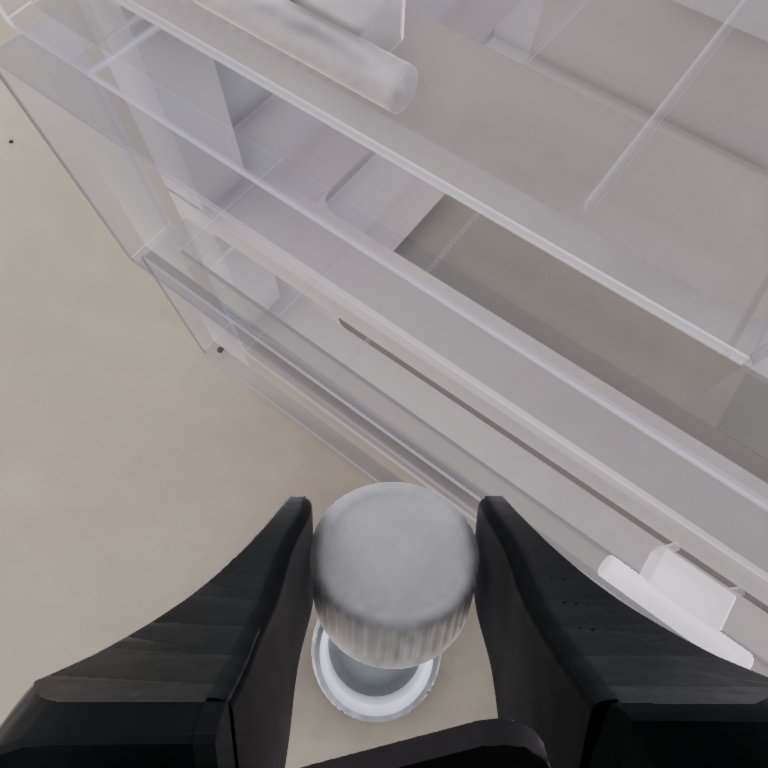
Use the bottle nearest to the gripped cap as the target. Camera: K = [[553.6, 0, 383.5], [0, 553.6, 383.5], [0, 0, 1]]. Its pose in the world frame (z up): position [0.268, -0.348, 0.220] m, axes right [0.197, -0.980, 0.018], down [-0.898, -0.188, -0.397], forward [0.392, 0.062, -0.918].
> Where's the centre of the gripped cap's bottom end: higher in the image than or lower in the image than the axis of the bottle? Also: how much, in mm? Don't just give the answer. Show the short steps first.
Leading end at (391, 590), bottle at (376, 650)
Gap along the axis ≈ 15.9 mm
Pushed straight on, it lands at (389, 593)
Its miss has a component of 56.6 px toward the top of the picture
Scale that way ≈ 4.32 px/mm
Offset = 56.6 / 4.32 = 13.1 mm
Answer: Higher, 13.1 mm
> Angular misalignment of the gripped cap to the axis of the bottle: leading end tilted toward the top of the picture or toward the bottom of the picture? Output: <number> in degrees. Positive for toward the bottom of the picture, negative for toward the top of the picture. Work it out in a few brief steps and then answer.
Leading end at (391, 590)
10 mm back along its center line: (393, 566)
If it were straight, that would be at (393, 587)
The difference has a component of 21.7 px toward the top of the picture
At about 4.88 px/mm, that's 21.7 / 4.88 = 4.4 mm
Its rear end leans asin(4.4 / 10) = 26° that way, so its leading end points toward the bottom of the picture
Answer: 26
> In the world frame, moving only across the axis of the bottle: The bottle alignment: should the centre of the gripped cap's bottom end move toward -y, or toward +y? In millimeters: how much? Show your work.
Move to the right ≈ -3.3 mm, along [0.20, -0.98, 0.00]
Move toward the bottom of the picture ≈ 13.1 mm, along [-0.98, -0.20, 0.00]
y: -3.3 × -0.98 + 13.1 × -0.2 = 0.6 mm
Answer: +y, 0.6 mm
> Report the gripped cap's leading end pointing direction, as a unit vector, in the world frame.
[-0.44, -0.07, -0.90]
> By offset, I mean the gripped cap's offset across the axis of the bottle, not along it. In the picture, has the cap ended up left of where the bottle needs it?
No
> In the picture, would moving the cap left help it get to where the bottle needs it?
Yes
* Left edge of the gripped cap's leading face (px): (314, 589)
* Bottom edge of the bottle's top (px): (376, 722)
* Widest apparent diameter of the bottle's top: 139 px
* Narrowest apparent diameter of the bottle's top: 124 px
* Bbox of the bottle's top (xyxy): [314, 583, 439, 722]
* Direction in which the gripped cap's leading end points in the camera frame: [-0.03, 0.76, 0.65]
